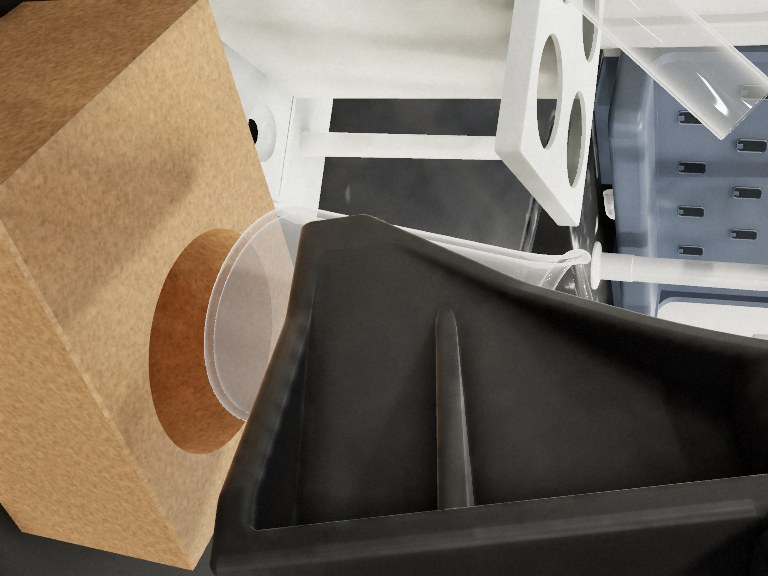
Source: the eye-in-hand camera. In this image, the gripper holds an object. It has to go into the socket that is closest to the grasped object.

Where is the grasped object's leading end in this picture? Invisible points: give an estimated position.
[266, 310]
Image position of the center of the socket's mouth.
[217, 341]
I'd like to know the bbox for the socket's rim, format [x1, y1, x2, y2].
[148, 228, 272, 453]
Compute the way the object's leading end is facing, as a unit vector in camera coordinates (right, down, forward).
[-0.88, -0.21, 0.43]
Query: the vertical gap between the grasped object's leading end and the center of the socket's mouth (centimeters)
0.71 cm
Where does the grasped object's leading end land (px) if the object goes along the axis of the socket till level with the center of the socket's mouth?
[234, 307]
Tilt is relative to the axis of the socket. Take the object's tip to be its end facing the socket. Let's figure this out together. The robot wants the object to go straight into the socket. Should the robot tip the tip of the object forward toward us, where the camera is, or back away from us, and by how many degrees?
Forward toward us, 4 degrees.
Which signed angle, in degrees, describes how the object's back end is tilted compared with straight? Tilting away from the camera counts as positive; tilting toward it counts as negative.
-4°
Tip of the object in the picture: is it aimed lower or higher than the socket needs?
higher
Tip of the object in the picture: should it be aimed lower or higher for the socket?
lower
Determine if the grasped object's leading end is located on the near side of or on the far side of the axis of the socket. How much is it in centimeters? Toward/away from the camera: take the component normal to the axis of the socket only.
Far side, 0.50 cm
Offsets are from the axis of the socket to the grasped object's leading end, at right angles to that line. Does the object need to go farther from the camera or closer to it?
Closer to the camera, by 5.0 mm.
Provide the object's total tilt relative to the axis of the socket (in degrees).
9°
